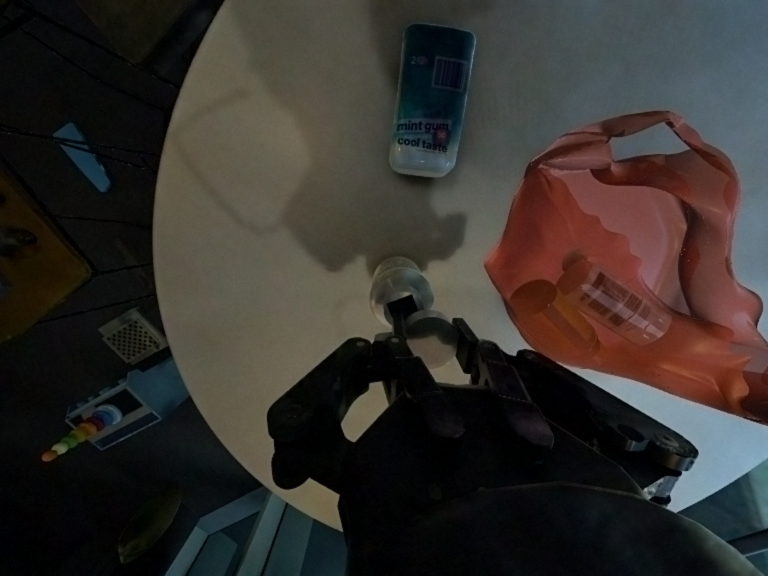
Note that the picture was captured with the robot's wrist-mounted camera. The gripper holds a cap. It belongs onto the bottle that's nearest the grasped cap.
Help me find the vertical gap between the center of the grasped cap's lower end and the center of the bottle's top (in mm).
15

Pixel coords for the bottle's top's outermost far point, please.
(409, 328)

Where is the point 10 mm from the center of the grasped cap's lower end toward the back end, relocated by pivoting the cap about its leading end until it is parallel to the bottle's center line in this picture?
(429, 342)

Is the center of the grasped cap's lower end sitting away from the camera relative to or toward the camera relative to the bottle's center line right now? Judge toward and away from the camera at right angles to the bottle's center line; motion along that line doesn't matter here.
Away

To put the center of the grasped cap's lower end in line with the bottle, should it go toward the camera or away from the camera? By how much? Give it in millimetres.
17 mm toward

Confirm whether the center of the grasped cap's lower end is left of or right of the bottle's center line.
Right

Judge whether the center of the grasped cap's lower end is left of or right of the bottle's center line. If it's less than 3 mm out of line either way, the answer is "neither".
Right

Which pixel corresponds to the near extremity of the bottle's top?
(398, 292)

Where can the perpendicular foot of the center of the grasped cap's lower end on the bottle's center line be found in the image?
(405, 319)

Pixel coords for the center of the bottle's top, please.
(403, 310)

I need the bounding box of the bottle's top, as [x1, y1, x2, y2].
[383, 291, 423, 329]

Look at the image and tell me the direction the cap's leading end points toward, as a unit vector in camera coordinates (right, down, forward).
[0.02, -0.27, 0.96]

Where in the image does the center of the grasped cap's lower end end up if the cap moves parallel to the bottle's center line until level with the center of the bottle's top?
(423, 325)

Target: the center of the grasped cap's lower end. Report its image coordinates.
(426, 335)

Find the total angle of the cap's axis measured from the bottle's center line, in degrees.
2
